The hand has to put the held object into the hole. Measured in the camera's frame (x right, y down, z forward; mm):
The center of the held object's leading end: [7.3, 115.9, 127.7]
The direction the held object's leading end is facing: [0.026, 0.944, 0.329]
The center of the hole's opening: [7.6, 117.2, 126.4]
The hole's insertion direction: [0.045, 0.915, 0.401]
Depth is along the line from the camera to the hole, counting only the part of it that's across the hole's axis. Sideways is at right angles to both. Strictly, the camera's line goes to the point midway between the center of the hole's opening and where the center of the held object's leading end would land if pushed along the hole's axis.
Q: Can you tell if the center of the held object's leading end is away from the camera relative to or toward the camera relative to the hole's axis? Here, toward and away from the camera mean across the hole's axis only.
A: away
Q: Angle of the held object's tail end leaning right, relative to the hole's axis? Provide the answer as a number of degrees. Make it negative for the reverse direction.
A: 1
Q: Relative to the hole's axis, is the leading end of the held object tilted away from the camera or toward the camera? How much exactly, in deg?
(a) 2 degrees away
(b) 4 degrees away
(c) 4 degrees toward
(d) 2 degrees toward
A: c
